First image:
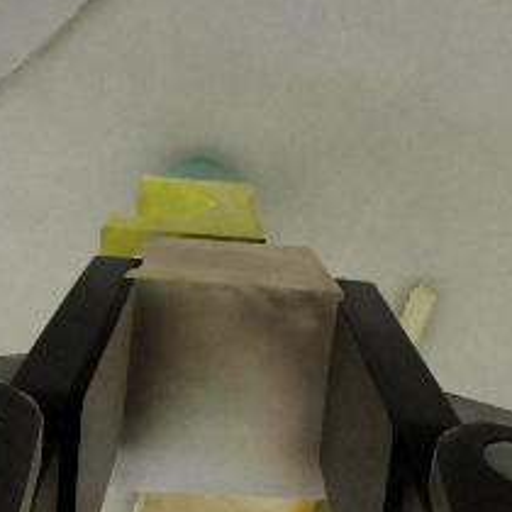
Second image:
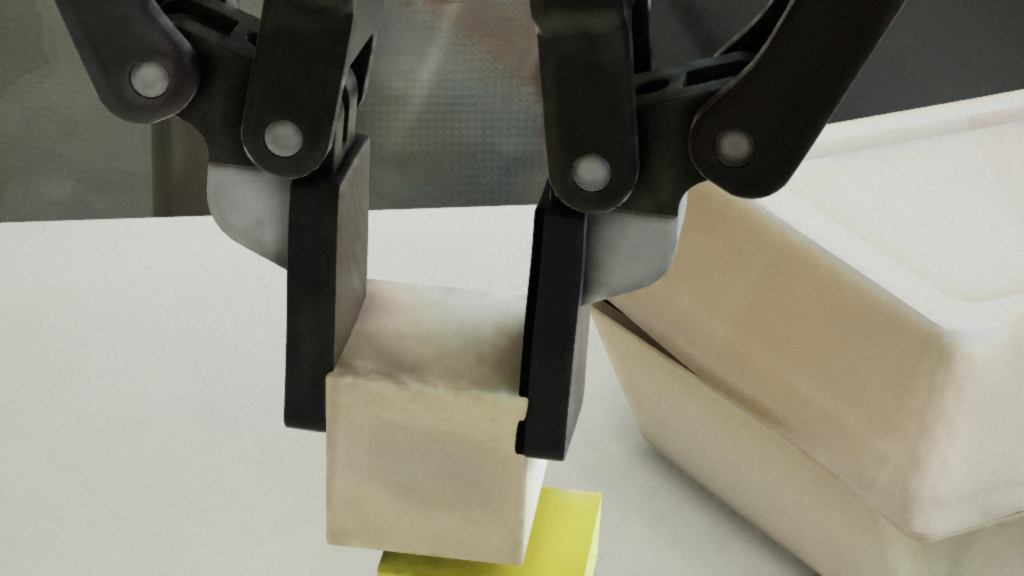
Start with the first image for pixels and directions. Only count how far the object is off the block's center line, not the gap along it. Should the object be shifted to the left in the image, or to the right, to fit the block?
It should be shifted to the left.

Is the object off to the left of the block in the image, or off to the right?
It's off to the right.

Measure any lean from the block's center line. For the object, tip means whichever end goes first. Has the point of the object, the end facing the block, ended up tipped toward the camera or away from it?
Away from it

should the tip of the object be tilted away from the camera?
no

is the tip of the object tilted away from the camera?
yes
